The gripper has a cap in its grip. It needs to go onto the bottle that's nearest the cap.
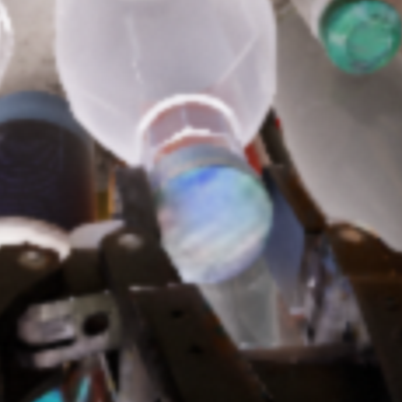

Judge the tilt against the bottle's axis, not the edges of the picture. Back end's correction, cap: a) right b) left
b
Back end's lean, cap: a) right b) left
a
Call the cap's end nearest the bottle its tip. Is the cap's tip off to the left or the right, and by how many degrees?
The left, 5°
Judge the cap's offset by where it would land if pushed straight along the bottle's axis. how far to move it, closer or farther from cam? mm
closer, 5.8 mm
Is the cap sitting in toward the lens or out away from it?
out
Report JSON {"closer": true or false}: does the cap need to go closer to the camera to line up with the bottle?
{"closer": true}
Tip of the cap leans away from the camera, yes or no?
Yes
